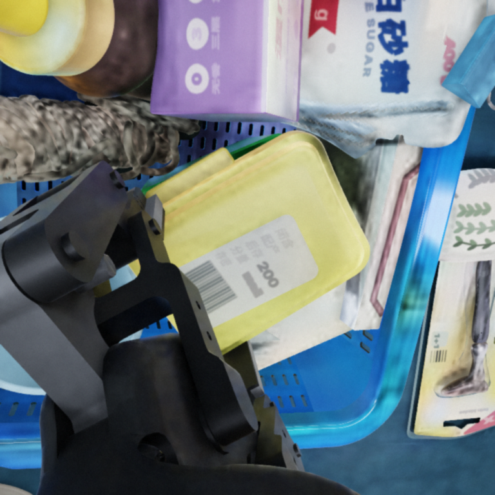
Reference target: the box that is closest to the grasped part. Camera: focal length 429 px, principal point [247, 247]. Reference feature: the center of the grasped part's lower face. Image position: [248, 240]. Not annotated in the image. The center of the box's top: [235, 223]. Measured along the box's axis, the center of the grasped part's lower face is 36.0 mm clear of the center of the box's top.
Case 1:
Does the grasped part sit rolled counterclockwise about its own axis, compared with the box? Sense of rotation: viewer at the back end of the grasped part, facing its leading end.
yes
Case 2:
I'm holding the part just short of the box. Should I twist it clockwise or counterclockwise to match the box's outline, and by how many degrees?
Clockwise, 8 degrees.
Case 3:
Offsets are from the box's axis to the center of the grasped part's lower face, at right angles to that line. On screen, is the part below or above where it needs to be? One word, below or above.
above
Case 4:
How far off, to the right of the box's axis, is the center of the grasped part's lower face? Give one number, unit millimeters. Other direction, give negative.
-0.9
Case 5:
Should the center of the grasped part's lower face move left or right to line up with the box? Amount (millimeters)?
right, 0.9 mm
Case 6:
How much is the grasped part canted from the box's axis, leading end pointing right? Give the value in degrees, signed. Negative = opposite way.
-2
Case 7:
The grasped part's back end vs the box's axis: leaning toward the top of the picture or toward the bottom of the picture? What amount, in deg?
down, 4 degrees
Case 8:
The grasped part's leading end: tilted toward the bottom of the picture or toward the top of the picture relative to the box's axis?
up
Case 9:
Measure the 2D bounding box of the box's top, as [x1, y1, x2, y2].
[126, 126, 330, 313]
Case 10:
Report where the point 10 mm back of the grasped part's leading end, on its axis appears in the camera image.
[254, 249]
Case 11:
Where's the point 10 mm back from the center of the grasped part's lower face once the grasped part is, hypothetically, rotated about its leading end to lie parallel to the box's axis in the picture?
[253, 247]
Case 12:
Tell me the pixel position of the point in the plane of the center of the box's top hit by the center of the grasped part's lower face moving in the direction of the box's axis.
[233, 221]
